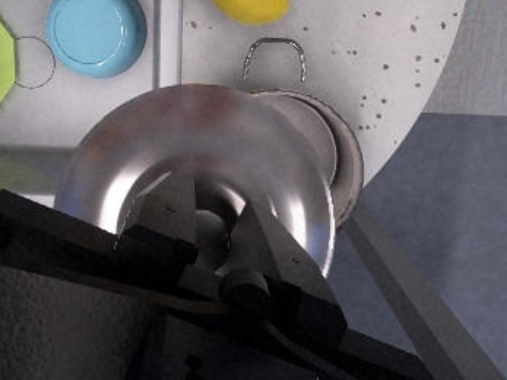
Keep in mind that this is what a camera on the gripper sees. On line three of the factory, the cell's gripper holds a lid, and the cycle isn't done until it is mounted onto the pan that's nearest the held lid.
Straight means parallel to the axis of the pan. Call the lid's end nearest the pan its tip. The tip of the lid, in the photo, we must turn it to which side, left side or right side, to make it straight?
right

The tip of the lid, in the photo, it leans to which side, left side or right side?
left

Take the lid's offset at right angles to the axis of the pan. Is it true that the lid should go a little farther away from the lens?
Yes

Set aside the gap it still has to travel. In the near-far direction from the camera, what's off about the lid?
It's too near the camera.

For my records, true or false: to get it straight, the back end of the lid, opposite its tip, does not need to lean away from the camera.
False

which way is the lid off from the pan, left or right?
left

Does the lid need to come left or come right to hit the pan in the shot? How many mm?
Right, 35.9 mm
